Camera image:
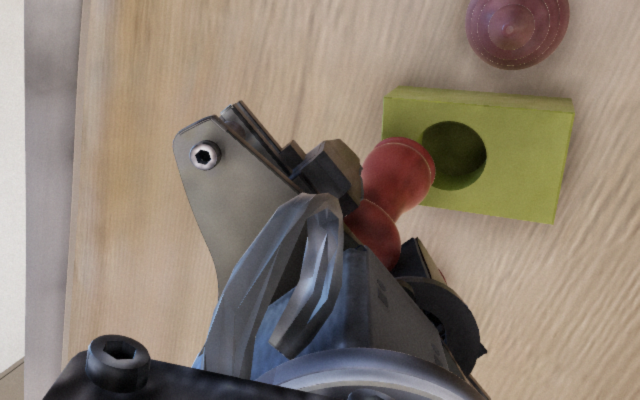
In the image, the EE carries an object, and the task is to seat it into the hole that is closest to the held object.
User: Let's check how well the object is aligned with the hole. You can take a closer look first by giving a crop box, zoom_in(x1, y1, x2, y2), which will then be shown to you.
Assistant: zoom_in(300, 60, 520, 280)
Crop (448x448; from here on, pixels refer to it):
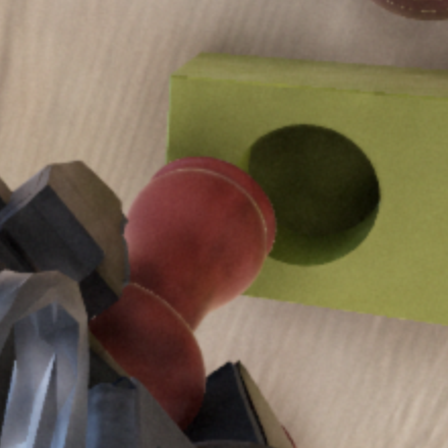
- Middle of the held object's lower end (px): (208,217)
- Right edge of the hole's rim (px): (379,204)
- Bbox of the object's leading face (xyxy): [144, 154, 277, 276]
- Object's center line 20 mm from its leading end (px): (170,274)
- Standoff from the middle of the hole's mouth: 9.9 mm
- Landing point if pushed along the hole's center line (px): (220,201)
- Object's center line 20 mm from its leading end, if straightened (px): (181,254)
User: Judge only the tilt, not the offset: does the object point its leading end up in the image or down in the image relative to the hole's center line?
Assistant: Up
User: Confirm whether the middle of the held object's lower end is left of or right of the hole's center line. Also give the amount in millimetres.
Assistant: 14.9 mm left
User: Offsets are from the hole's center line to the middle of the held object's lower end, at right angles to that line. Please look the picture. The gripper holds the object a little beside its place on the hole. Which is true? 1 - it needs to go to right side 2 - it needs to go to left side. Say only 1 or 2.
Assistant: 1
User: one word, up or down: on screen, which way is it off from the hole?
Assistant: down
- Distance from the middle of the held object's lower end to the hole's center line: 15.1 mm
